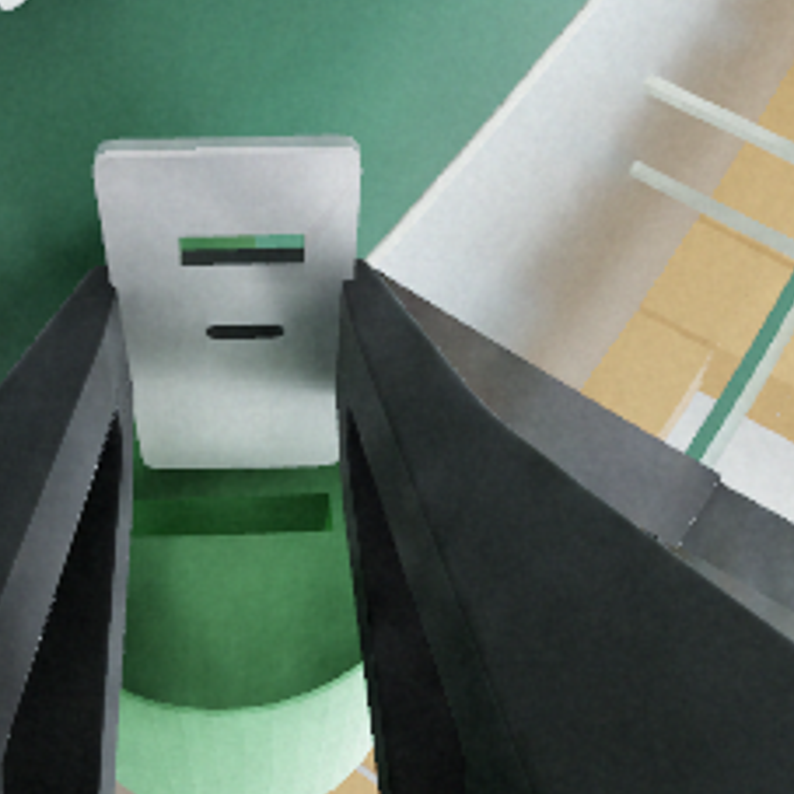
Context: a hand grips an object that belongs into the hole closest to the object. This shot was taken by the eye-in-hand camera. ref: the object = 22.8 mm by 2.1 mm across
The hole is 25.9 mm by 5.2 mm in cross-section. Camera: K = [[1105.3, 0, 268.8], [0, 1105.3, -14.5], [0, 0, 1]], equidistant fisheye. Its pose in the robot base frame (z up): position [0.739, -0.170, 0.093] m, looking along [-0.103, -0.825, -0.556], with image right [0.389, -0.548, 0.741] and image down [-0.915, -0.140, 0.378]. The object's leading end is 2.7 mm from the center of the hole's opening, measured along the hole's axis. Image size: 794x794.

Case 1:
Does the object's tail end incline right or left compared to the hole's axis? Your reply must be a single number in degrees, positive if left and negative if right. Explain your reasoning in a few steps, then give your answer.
Leading end at (241, 460)
50 mm back along its center line: (226, 152)
If it were straight, that would be at (235, 148)
The difference has a component of 9.3 px left
At about 11.83 px/mm, that's 9.3 / 11.83 = 0.8 mm
Its tail end leans asin(0.8 / 50) = 1° that way, so its leading end points right
=> +1

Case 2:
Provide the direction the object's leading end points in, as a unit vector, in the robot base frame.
[-0.81, -0.59, 0.00]

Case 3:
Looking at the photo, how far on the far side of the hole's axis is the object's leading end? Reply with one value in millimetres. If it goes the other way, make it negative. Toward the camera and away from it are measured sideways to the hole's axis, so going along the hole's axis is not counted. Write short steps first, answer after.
Leading end at (241, 460), hole at (219, 516)
Gap along the axis ≈ 2.7 mm
Pushed straight in, it lands at (242, 472)
Its miss has a component of 43.3 px away from the camera
Scale that way ≈ 7.18 px/mm
Offset = 43.3 / 7.18 = 6.0 mm
=> +6.0

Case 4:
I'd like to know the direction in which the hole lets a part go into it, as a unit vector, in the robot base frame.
[-0.82, -0.57, 0.00]

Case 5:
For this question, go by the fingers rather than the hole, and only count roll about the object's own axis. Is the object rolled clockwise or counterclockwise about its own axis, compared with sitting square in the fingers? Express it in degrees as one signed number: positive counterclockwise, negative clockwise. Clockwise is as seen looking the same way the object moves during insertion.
0

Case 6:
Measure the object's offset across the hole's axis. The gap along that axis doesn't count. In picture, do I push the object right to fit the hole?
No

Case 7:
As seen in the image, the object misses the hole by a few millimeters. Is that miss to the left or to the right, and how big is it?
To the right, 2.8 mm
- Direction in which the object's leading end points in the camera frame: [0.01, 0.82, 0.57]
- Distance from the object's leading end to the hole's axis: 6.7 mm
